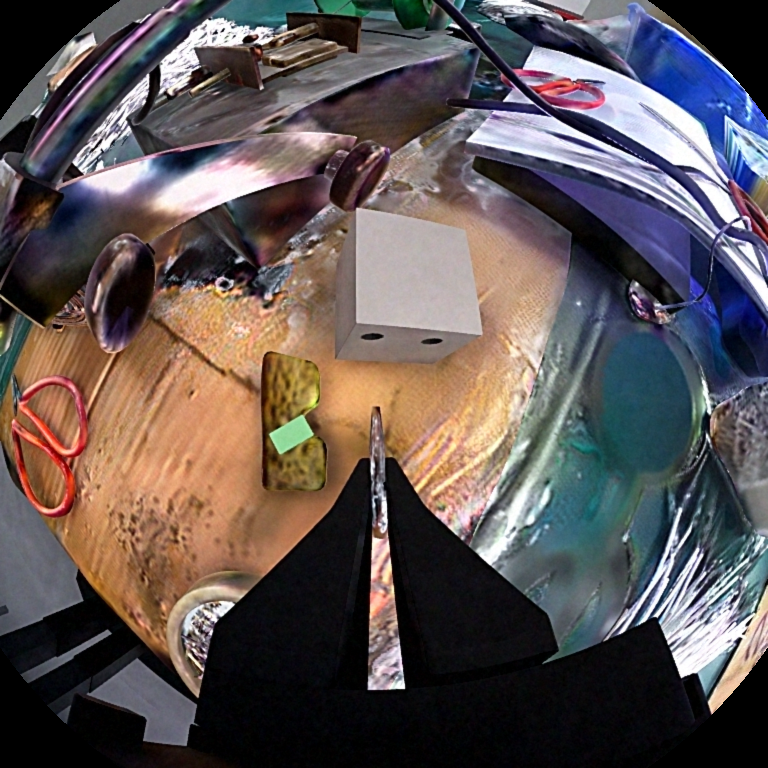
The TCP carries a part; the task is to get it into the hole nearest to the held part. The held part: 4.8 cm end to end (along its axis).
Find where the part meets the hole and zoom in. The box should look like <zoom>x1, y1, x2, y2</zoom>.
<zoom>270, 310, 480, 520</zoom>
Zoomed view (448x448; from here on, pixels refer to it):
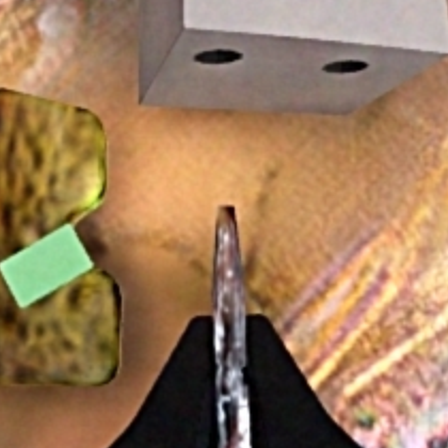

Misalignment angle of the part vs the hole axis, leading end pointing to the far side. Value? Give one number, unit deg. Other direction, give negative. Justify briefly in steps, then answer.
If it were straight, the part would be seen about 82° from end-on
It's seen about 96° from end-on
Its tail end leans 96 - 82 = 14° to the far side, so its leading end points to the near side
Final answer: -14

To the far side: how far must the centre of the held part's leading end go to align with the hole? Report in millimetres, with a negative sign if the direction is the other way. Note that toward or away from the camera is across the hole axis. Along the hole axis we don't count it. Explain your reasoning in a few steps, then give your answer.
Leading end at (225,205), hole at (217,57)
Gap along the axis ≈ 23.3 mm
Pushed straight in, it lands at (221,62)
Its miss has a component of 5.9 px to the far side
Scale that way ≈ 2.09 px/mm
Offset = 5.9 / 2.09 = 2.8 mm
Final answer: -2.8

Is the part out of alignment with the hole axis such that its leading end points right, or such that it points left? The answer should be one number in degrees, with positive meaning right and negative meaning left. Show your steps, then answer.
Leading end at (225,205)
30 mm back along its center line: (231,386)
If it were straight, that would be at (232,398)
The difference has a component of 0.8 px left
At about 6.33 px/mm, that's 0.8 / 6.33 = 0.1 mm
Its tail end leans asin(0.1 / 30) = 0° that way
Final answer: 0

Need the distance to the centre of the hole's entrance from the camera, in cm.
10.9 cm

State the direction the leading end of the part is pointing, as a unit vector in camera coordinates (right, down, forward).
[-0.03, -1.00, -0.04]

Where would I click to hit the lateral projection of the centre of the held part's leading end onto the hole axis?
(222,202)
